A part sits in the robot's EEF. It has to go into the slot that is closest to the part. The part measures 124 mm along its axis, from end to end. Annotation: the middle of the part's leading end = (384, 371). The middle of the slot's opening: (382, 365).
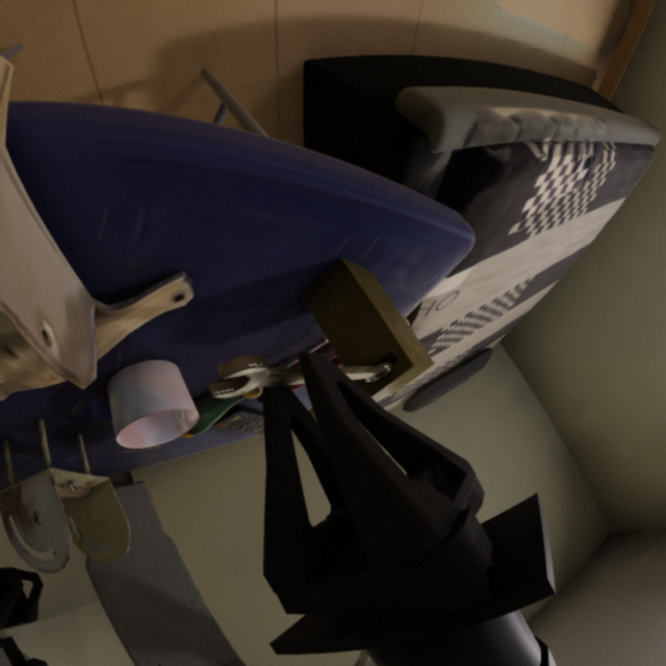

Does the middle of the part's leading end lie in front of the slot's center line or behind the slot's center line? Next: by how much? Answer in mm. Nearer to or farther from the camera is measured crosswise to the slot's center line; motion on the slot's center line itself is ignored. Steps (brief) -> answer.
Leading end at (384, 371), slot at (382, 365)
Gap along the axis ≈ 0.6 mm
Pushed straight in, it lands at (385, 371)
Its miss has a component of 2.5 px toward the viewer
Scale that way ≈ 1.46 px/mm
Offset = 2.5 / 1.46 = 1.7 mm
Answer: 1.7 mm in front
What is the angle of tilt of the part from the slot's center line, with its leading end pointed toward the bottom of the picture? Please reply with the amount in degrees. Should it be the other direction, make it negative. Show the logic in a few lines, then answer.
Leading end at (384, 371)
50 mm back along its center line: (340, 374)
If it were straight, that would be at (339, 376)
The difference has a component of 1.6 px toward the top of the picture
At about 2.06 px/mm, that's 1.6 / 2.06 = 0.8 mm
Its rear end leans asin(0.8 / 50) = 1° that way, so its leading end points toward the bottom of the picture
Answer: 1
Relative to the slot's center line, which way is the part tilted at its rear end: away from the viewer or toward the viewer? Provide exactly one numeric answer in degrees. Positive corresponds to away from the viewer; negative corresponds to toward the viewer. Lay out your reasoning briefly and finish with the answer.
If it were straight, the part would be seen about 26° from end-on
It's seen about 25° from end-on
Its rear end leans 26 - 25 = 1° toward the viewer, so its leading end points away from the viewer
Answer: -1
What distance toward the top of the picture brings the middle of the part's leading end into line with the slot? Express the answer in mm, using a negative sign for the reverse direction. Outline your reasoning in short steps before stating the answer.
Leading end at (384, 371), slot at (382, 365)
Gap along the axis ≈ 0.6 mm
Pushed straight in, it lands at (385, 371)
Its miss has a component of 6.8 px toward the bottom of the picture
Scale that way ≈ 1.62 px/mm
Offset = 6.8 / 1.62 = 4.2 mm
Answer: 4.2
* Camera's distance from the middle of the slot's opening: 20.8 cm
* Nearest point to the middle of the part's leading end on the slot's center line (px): (381, 365)
